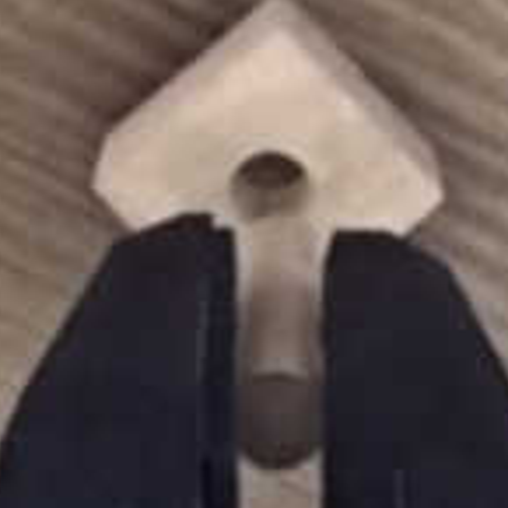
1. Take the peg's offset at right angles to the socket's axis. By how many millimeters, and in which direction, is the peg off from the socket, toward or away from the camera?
3 mm away from the camera

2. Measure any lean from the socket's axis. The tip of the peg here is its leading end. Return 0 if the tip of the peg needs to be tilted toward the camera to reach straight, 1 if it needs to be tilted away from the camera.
0

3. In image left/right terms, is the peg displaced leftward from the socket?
No

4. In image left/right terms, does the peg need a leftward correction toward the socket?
Yes

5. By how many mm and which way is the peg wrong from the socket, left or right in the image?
1 mm right
